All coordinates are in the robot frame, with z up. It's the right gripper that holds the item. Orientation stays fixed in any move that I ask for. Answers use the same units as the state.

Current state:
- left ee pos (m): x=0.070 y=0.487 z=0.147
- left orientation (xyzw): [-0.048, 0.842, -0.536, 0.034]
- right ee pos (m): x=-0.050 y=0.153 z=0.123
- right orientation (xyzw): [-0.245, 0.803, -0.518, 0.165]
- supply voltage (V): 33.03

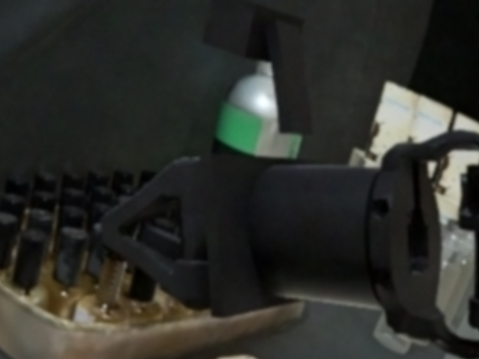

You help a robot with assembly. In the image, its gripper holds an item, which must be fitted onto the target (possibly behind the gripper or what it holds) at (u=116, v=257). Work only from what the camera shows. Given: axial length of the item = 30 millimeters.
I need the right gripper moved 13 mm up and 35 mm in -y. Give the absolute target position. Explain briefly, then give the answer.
Now at x=-0.050 y=0.153 z=0.123
Move by x=0.000 y=-0.035 z=0.013
x: -0.050 + 0.000 = -0.050
y: 0.153 - 0.035 = 0.118
z: 0.123 + 0.013 = 0.136
Answer: x=-0.050 y=0.118 z=0.136
